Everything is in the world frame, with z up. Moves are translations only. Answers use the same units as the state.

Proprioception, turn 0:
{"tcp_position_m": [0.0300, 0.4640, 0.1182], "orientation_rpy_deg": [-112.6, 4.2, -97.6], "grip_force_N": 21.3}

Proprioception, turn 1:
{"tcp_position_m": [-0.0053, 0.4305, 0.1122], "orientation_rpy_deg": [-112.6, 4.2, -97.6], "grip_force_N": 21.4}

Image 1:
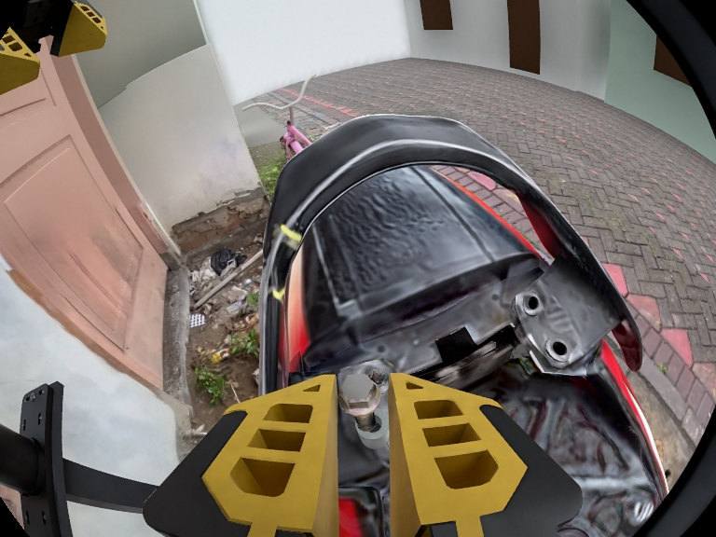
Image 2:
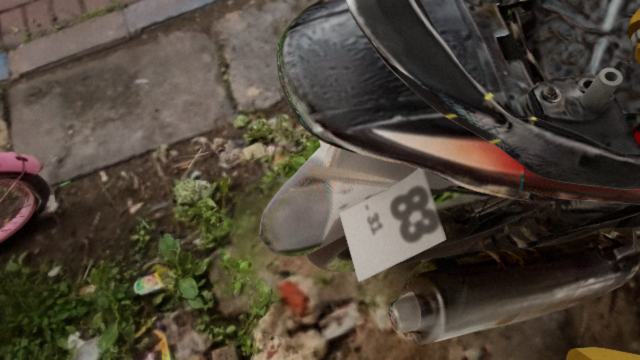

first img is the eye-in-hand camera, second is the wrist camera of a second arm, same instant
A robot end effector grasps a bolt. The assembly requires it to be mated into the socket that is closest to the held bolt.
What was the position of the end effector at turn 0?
[0.0300, 0.4640, 0.1182]
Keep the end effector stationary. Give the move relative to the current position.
[0.0000, 0.0000, 0.0000]
